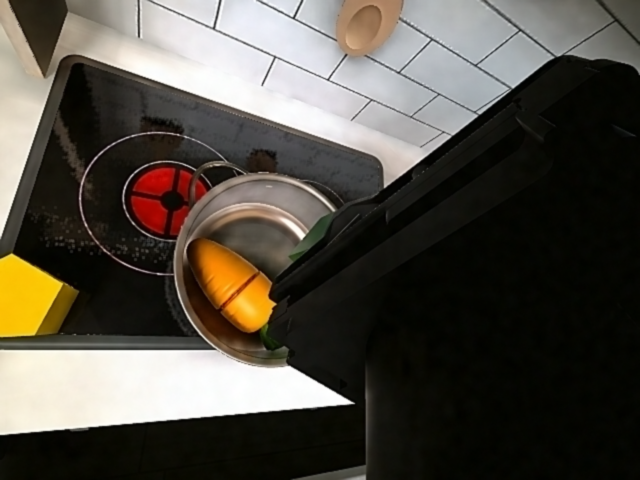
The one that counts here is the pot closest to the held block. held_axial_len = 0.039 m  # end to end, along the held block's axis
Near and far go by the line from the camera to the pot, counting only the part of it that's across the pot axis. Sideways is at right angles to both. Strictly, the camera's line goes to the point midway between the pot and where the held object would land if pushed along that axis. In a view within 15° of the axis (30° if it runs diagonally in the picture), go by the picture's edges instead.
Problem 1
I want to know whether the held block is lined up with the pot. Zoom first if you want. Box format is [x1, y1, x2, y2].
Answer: [170, 70, 540, 440]
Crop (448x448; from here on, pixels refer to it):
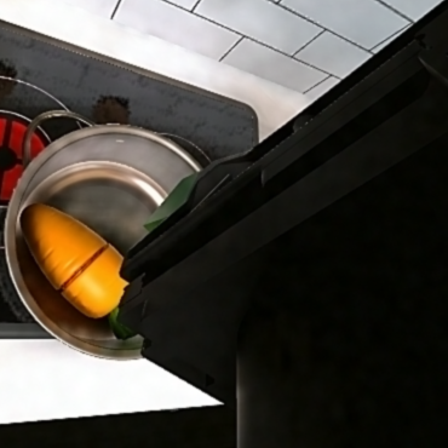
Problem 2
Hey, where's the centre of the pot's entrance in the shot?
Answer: [134, 233]
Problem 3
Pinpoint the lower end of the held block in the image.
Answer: [180, 219]
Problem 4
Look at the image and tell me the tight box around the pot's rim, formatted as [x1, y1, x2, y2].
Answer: [13, 129, 227, 353]
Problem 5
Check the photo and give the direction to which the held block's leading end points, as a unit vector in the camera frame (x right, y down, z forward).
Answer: [-0.55, 0.20, 0.81]
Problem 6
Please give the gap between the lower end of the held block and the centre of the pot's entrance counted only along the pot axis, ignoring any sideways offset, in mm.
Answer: 9.3 mm
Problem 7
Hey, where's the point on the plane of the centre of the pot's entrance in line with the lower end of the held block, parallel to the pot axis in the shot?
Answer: [172, 222]
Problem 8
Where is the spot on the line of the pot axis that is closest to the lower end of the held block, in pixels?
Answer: [141, 230]
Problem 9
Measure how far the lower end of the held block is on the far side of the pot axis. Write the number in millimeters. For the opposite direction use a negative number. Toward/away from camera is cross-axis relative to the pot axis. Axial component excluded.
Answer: +23.1
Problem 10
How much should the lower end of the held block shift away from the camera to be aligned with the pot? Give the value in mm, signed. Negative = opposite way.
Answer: -23.1
